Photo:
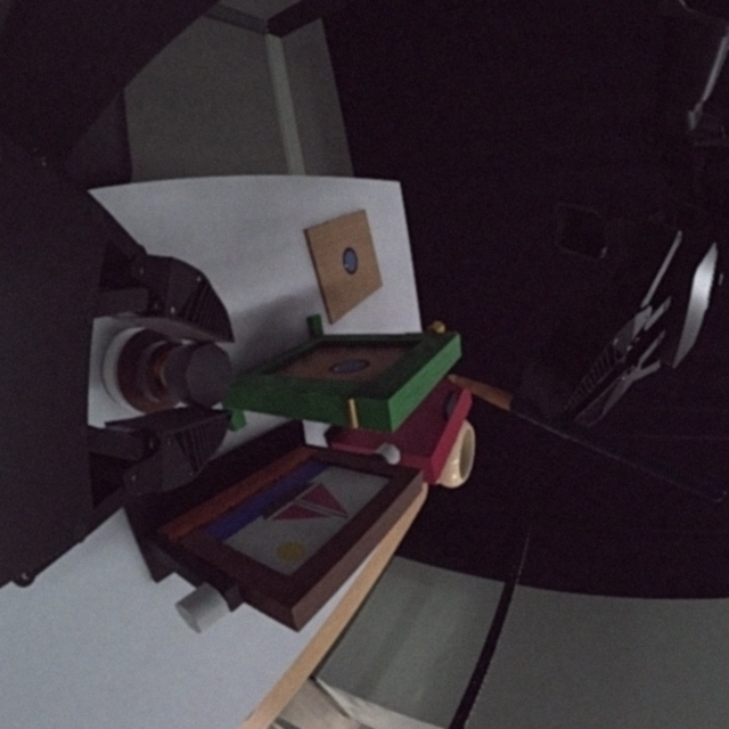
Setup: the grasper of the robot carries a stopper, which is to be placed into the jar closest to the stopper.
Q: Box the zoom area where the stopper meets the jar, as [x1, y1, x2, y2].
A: [100, 300, 220, 420]
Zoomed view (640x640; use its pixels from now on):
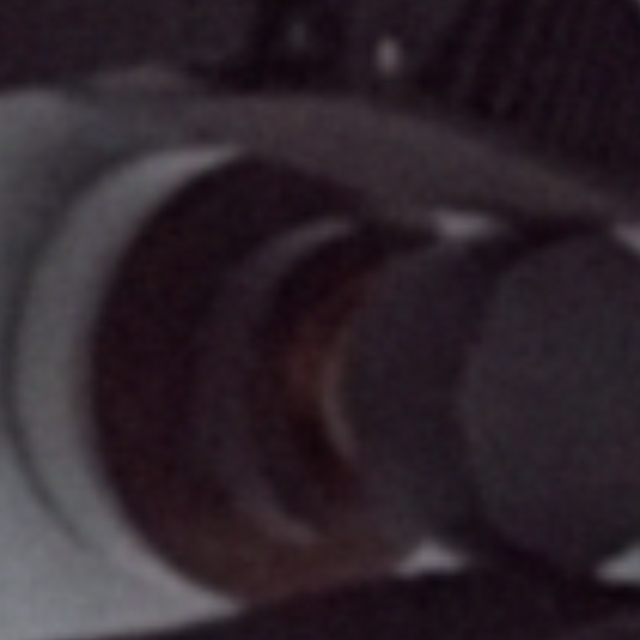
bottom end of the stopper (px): (399, 391)
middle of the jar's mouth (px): (385, 387)
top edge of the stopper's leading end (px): (407, 290)
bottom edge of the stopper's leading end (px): (392, 492)
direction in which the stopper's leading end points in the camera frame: [-0.92, -0.02, 0.40]
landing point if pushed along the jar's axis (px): (357, 387)
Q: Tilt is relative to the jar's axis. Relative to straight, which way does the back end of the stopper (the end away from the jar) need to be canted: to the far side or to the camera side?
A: Camera side
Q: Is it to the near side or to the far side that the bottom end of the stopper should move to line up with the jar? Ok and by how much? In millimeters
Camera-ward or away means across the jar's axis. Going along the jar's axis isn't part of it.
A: far side, 3.5 mm
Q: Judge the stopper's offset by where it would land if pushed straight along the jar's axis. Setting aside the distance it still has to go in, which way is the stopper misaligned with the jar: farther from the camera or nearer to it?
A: Nearer
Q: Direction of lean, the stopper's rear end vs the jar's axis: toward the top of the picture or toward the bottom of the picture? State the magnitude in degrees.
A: up, 2°
